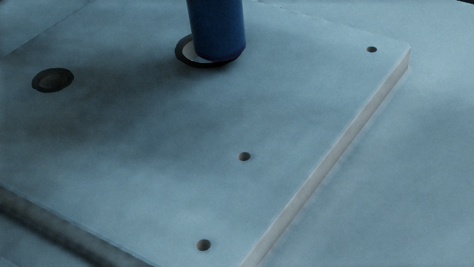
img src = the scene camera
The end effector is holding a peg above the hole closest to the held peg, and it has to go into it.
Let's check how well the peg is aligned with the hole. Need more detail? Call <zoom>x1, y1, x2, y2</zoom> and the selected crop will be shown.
<zoom>120, 0, 270, 150</zoom>
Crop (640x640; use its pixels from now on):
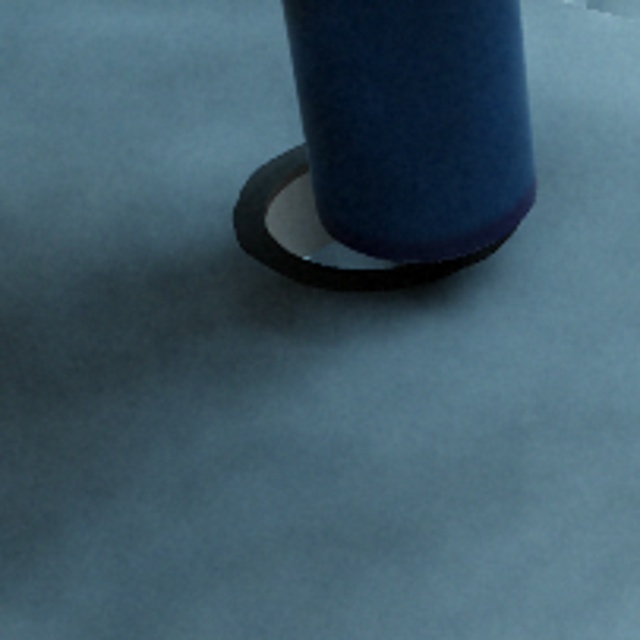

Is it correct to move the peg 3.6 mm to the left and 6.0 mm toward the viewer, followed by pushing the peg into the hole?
No. That move goes the wrong way. Swing the peg's top 2° to the right and 3° away from the viewer, pivoting on its lower end. Shift the peg 3.6 mm to the left and 6.0 mm away from the viewer. Then guide it straight in.

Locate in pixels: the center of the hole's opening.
[378, 204]

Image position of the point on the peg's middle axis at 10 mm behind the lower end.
[411, 81]

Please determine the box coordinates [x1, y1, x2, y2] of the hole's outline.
[264, 143, 492, 269]

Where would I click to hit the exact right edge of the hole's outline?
[494, 194]

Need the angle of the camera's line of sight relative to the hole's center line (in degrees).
57°

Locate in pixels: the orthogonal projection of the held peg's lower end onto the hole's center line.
[374, 157]

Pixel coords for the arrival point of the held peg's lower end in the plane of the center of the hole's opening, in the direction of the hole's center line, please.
[430, 245]

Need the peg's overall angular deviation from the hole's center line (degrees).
4°
